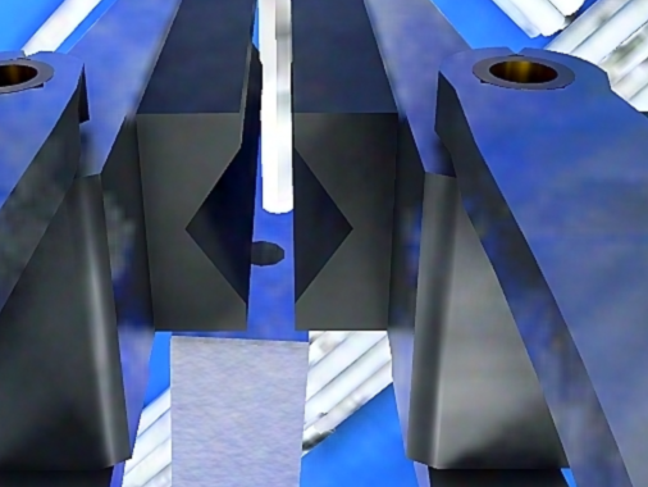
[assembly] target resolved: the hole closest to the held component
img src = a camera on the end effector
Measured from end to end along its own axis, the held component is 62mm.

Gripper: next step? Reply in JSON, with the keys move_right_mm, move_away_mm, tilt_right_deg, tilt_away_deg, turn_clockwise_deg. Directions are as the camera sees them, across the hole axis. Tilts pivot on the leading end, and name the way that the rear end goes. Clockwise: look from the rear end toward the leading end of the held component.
{"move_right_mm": -2.3, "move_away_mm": -2.4, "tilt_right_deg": 3, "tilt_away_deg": -1, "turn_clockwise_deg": 0}

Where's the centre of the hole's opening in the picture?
[261, 253]

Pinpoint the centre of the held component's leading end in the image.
[278, 205]

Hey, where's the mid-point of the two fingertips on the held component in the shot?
[276, 14]

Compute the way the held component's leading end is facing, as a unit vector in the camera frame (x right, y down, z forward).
[0.02, 0.90, 0.43]

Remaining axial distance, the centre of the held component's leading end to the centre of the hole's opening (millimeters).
7.3 mm

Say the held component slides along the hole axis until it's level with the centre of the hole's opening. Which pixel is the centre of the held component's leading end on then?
[276, 245]

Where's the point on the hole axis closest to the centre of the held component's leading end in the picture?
[263, 212]
